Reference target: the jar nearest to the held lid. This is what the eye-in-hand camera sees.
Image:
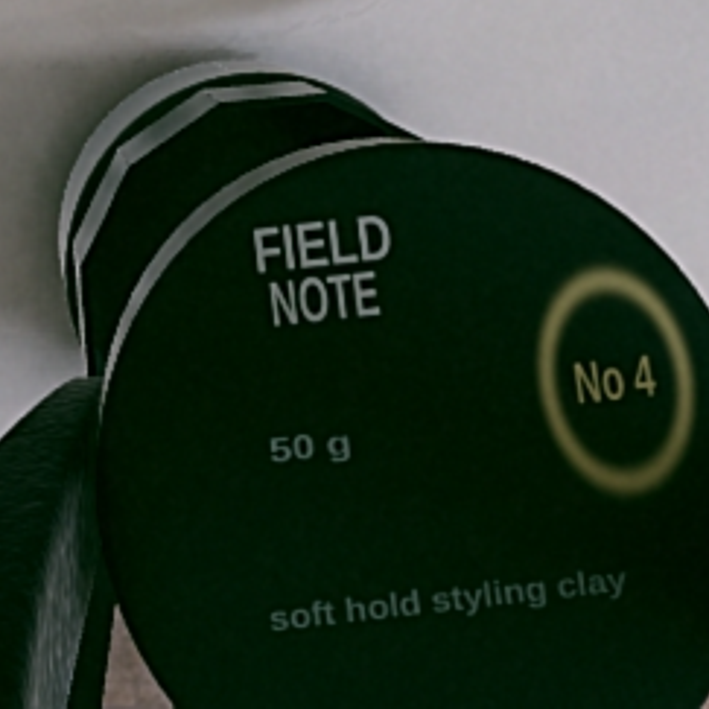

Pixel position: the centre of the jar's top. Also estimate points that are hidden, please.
(287, 301)
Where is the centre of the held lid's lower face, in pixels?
(386, 427)
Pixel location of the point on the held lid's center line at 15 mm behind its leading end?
(420, 467)
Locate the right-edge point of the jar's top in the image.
(488, 293)
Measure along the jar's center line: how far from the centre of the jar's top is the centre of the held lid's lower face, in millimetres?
30 mm
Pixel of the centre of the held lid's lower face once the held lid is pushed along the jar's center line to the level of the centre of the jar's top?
(317, 339)
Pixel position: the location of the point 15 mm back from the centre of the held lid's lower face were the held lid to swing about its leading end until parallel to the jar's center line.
(435, 488)
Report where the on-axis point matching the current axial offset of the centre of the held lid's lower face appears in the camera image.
(350, 380)
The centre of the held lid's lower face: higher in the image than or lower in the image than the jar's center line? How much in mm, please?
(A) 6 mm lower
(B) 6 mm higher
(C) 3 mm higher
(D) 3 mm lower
A
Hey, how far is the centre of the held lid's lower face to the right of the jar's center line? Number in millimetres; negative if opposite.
5
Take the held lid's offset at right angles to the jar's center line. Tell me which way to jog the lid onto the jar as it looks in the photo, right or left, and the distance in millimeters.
Left, 5 millimeters
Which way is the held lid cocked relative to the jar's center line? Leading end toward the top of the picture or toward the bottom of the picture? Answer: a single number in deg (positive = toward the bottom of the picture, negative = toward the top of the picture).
9
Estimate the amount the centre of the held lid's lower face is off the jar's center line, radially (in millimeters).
8 mm
